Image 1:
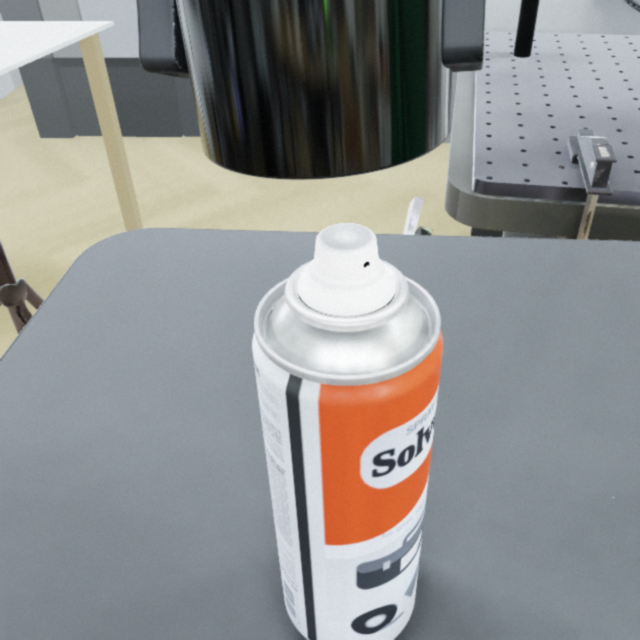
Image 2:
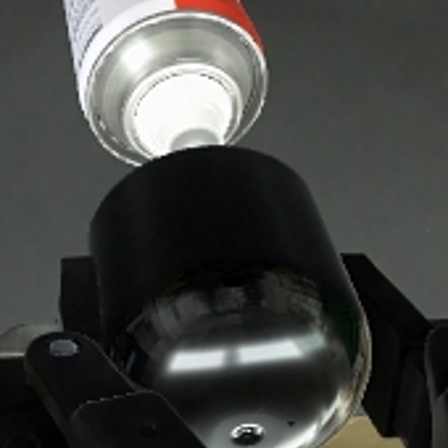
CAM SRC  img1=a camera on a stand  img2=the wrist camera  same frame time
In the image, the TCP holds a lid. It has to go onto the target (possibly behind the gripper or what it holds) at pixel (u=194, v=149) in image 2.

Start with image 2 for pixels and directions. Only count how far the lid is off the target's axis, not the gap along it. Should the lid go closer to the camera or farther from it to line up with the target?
Closer

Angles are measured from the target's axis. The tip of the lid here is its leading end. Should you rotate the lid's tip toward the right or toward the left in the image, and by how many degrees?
Toward the left, 2°

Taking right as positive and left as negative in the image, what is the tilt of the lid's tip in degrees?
2°

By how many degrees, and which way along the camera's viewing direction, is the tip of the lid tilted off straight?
4° away from the camera

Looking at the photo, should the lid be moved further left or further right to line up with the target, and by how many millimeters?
Further right, 4.8 mm

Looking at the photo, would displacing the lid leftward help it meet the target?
No

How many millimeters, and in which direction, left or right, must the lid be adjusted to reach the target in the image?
4.8 mm, right
